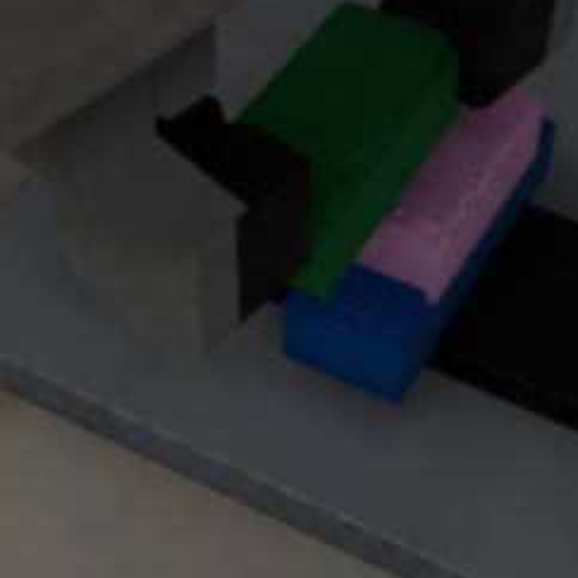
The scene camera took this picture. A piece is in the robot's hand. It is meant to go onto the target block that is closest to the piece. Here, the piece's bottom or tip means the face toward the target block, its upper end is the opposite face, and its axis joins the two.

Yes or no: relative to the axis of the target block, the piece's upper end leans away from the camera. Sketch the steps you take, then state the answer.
If it were straight, the piece would be seen about 48° from end-on
It's seen about 45° from end-on
Its upper end leans 48 - 45 = 3° towards the camera, so its bottom points away from the camera
So: no
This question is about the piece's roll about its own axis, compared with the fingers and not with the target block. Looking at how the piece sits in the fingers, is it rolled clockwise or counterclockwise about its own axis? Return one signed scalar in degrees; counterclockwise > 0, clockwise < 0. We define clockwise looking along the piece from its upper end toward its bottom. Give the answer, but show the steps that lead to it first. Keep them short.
Across its bottom, its midline runs from (271, 148) to (399, 196)
Square in the fingers, that would run from (280, 139) to (390, 206)
So it's rolled about 12° counterclockwise
So: 12
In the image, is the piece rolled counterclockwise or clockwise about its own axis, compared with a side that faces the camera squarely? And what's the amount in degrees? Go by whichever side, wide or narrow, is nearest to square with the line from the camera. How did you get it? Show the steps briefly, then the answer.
Across its bottom, its midline runs from (271, 148) to (399, 196)
Square to the camera, that would run from (260, 173) to (407, 170)
So it's rolled about 30° clockwise
So: 30° clockwise
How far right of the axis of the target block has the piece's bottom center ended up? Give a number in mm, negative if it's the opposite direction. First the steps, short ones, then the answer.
Bottom at (334, 172), target block at (440, 134)
Gap along the axis ≈ 6.6 mm
Pushed straight on, it lands at (333, 215)
Its miss has a component of 101.0 px left
Scale that way ≈ 8.49 px/mm
Offset = 101.0 / 8.49 = 11.9 mm
So: -11.9
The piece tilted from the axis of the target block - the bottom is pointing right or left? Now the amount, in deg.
2° right
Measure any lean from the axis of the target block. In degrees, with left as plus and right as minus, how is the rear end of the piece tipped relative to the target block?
+2°
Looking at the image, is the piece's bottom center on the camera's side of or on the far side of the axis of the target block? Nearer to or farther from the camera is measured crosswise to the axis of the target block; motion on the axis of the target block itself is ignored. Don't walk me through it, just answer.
camera's side
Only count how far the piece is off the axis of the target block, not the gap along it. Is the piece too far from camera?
No
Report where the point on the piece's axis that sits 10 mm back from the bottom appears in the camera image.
(333, 103)
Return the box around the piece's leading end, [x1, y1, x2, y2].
[189, 66, 461, 299]
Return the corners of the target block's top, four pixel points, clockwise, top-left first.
(441, 55), (538, 89), (438, 228), (329, 185)
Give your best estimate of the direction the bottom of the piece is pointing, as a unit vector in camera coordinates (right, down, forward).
[-0.07, 0.74, 0.67]
